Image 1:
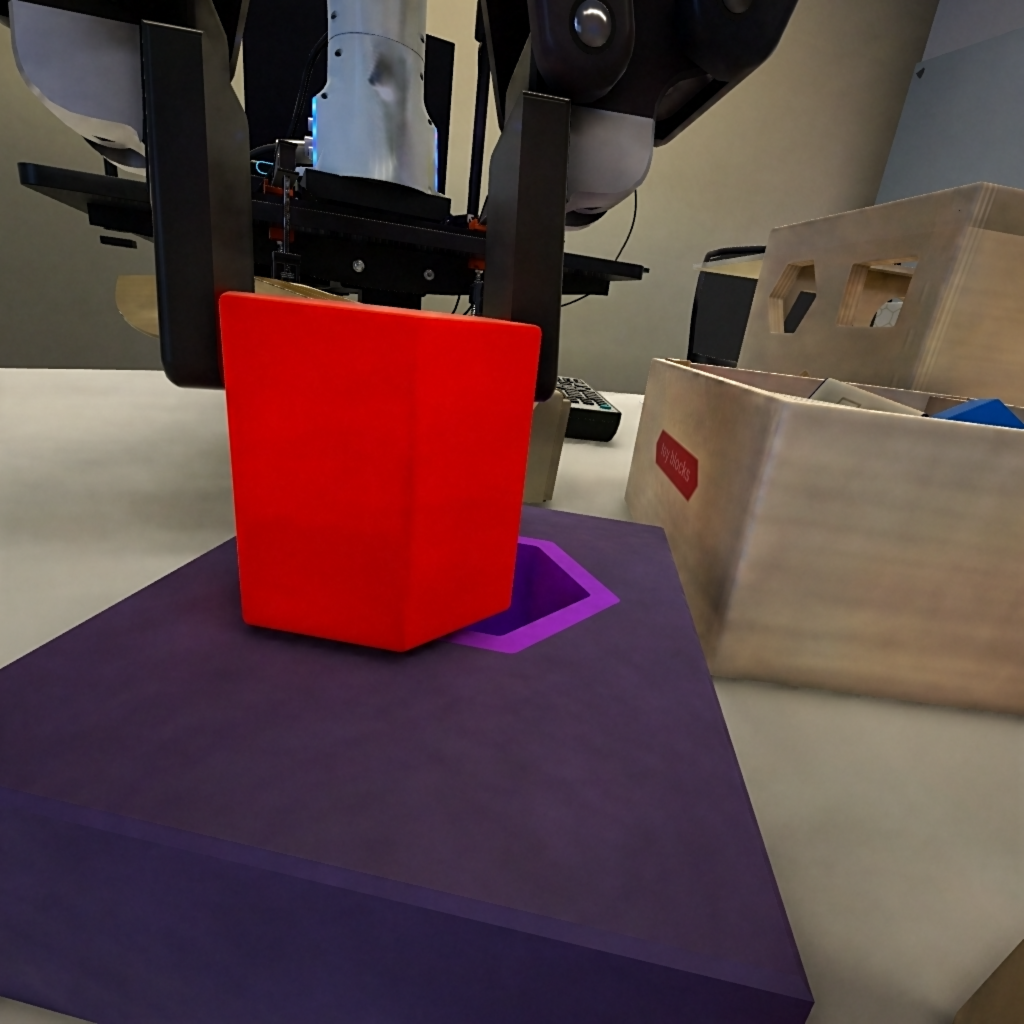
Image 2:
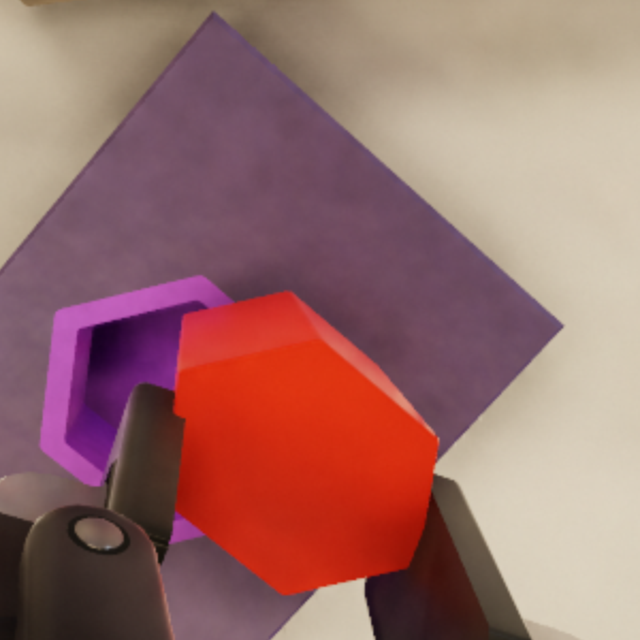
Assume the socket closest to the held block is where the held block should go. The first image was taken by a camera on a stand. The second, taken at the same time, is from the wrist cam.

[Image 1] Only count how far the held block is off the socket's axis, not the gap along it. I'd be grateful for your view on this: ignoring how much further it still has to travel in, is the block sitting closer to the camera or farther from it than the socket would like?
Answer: closer

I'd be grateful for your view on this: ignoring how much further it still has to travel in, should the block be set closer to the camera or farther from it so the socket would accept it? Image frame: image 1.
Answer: farther

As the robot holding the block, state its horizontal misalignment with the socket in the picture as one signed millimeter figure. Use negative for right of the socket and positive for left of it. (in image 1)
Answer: +13.0 mm
